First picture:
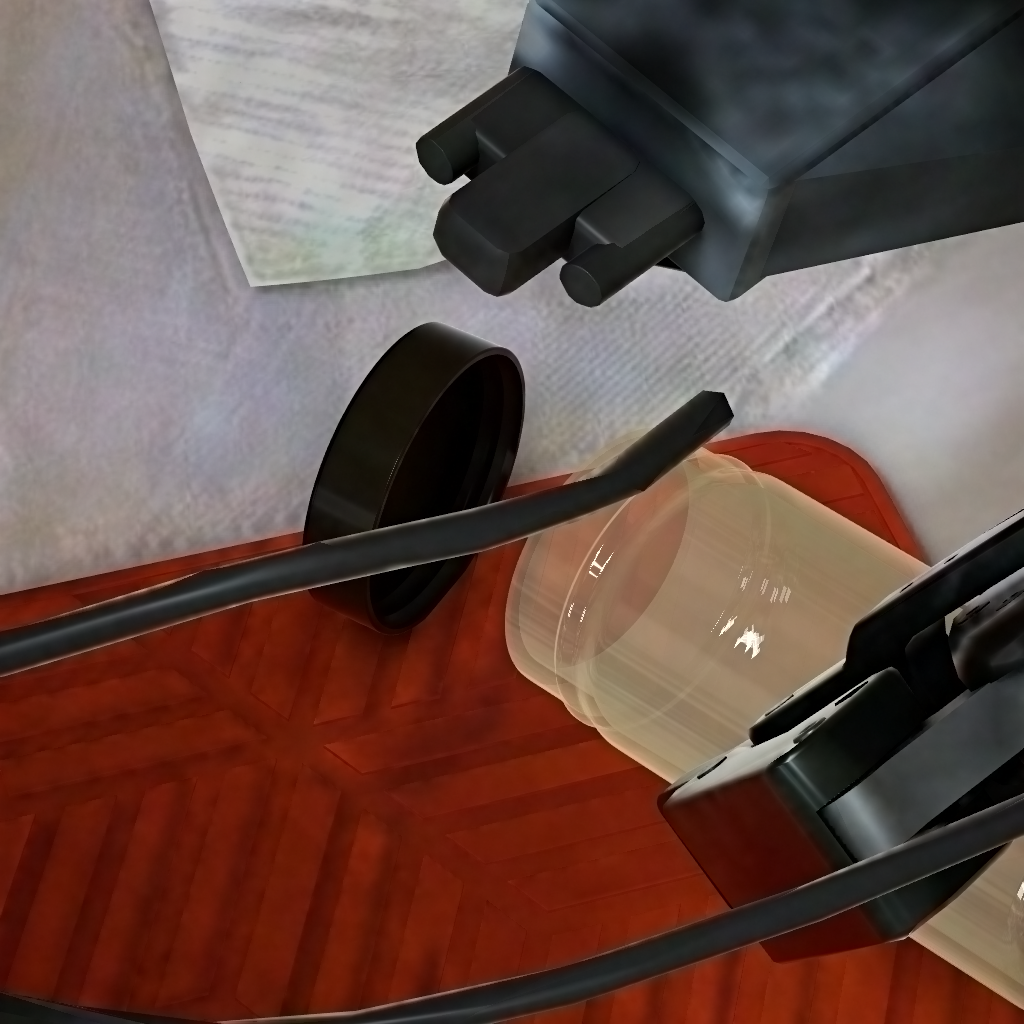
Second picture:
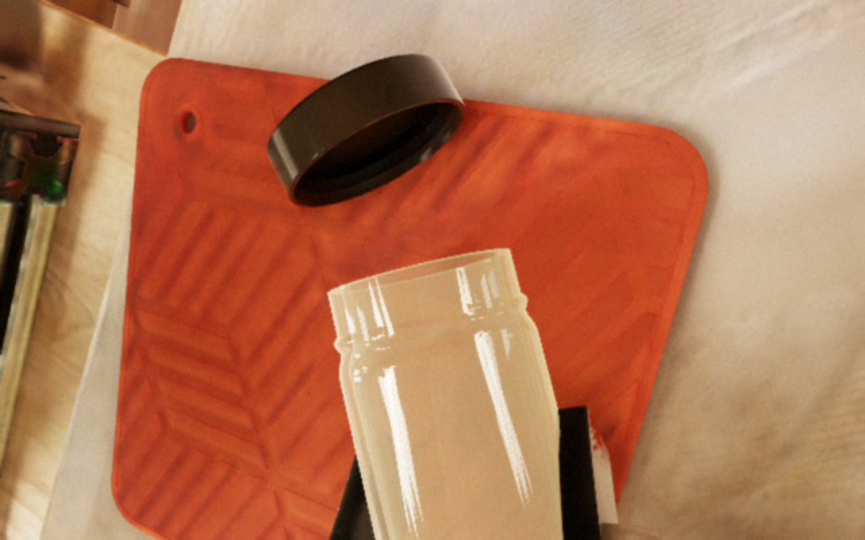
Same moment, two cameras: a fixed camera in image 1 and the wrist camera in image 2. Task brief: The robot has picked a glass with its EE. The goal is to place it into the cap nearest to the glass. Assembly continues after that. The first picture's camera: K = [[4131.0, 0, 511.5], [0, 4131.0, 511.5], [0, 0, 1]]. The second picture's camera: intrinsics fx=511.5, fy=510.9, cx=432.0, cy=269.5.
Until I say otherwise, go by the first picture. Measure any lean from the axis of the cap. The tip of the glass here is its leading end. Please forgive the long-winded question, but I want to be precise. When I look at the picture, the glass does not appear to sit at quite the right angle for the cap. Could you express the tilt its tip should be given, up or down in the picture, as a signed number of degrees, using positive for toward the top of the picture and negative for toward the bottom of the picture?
-6.7°
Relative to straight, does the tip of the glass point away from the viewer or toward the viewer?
away
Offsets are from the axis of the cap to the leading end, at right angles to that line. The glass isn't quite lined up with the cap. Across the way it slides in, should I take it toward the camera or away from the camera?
away
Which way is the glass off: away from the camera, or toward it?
toward
